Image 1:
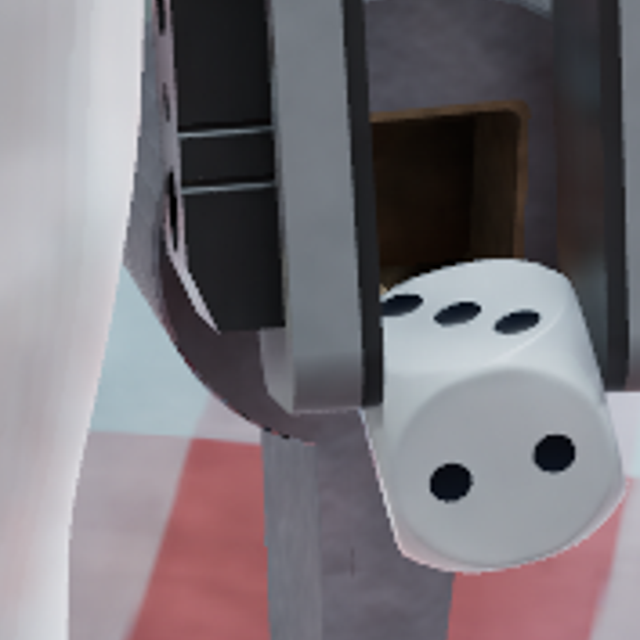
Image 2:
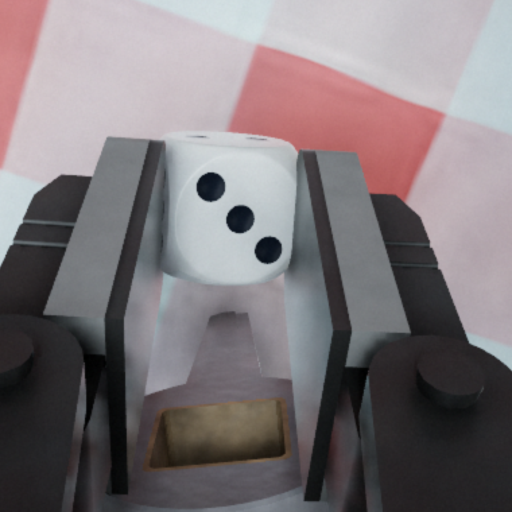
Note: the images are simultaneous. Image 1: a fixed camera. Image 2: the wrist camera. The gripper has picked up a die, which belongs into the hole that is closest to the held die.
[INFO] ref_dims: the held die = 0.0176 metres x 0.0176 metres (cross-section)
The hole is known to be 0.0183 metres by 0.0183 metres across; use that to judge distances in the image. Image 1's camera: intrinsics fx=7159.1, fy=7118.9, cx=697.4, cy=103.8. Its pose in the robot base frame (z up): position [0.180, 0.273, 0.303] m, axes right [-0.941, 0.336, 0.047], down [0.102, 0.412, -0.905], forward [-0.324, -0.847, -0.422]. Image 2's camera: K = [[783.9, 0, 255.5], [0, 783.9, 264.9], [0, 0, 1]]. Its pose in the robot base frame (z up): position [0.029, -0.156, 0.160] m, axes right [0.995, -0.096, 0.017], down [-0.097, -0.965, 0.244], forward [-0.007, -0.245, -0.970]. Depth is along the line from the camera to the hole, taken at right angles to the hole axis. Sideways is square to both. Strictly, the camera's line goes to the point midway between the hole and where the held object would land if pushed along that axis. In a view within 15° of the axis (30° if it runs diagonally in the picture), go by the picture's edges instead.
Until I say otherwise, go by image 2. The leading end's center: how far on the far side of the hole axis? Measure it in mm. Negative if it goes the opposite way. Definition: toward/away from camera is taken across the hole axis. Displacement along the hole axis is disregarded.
0.0
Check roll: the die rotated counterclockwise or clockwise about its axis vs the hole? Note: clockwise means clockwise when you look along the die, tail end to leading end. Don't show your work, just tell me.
counterclockwise
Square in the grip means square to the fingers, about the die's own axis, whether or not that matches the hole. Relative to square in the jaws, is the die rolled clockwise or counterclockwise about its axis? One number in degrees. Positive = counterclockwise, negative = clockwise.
13
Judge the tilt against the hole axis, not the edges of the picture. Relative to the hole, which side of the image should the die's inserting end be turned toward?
Right
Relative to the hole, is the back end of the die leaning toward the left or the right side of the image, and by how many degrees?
Toward the right side, 9 degrees
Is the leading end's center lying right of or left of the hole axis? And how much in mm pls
2.6 mm right
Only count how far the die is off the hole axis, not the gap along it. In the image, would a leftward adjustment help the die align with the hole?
Yes
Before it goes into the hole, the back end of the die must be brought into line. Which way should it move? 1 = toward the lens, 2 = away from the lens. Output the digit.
2
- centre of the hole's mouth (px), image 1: (404, 223)
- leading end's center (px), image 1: (466, 364)
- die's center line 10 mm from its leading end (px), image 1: (486, 422)
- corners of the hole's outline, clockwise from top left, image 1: (296, 129), (520, 107), (510, 315), (289, 339)
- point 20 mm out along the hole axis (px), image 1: (484, 335)
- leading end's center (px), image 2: (219, 268)
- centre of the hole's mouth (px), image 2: (219, 431)
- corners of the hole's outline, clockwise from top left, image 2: (162, 410), (280, 399), (286, 456), (147, 469)
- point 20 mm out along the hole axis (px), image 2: (203, 297)
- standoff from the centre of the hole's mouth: 23.8 mm
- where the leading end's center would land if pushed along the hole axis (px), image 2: (237, 429)
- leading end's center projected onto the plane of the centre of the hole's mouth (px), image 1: (372, 229)
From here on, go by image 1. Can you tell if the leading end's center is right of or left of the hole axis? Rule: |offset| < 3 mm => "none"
none
